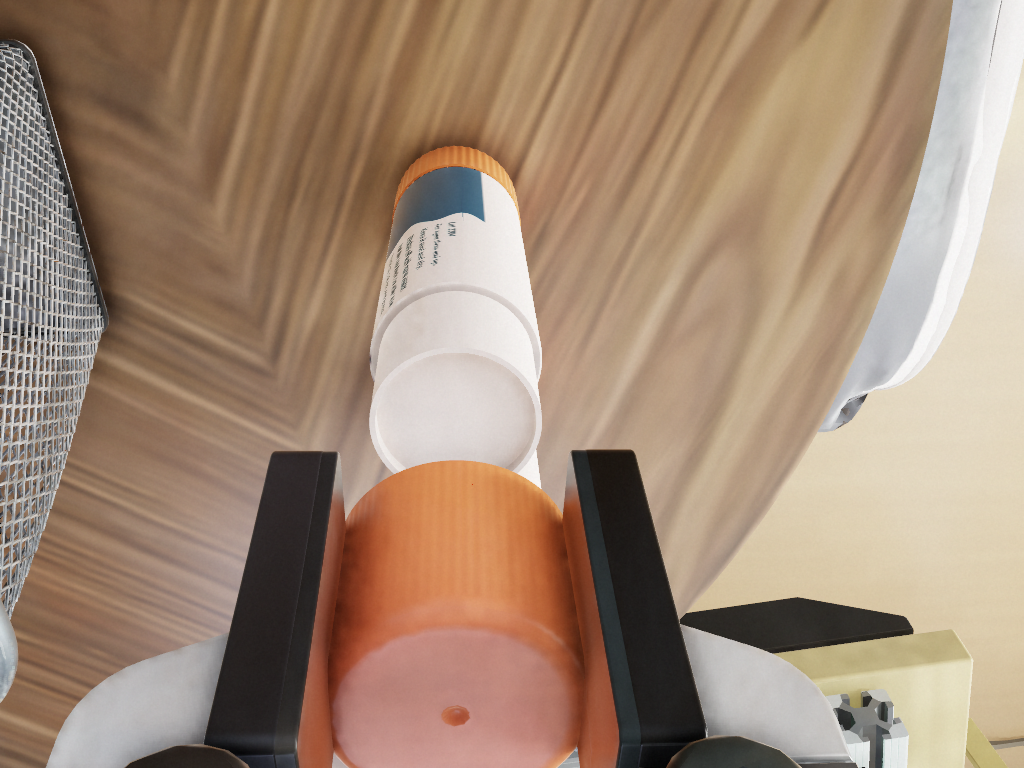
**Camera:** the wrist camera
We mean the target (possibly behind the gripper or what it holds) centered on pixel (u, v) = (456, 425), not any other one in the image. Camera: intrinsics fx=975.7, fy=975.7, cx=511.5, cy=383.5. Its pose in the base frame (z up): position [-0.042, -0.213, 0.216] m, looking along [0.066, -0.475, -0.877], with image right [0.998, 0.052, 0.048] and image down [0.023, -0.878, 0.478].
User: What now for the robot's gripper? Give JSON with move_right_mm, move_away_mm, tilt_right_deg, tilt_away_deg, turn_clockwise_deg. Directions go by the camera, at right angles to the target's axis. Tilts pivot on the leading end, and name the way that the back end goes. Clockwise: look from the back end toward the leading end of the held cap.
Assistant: {"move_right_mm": 0.0, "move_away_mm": -3.8, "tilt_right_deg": 0, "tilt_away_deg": -1, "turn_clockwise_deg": 0}
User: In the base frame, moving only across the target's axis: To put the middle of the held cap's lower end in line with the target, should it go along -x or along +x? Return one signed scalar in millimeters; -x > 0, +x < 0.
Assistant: 0
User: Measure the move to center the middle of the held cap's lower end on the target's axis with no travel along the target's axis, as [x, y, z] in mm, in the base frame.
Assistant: [-0.1, 3.8, 0.0]
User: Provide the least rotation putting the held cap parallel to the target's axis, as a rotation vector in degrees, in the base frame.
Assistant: [-1, 0, 0]
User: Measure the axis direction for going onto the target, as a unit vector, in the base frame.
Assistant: [0.00, 0.00, -1.00]
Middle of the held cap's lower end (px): [455, 556]
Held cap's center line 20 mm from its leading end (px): [455, 682]
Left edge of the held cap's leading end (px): [338, 557]
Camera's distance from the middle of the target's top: 13.6 cm
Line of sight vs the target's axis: 31°
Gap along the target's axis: 24 mm
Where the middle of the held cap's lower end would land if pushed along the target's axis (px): [456, 448]
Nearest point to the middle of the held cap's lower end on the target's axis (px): [455, 530]
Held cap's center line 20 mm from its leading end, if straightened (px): [455, 681]
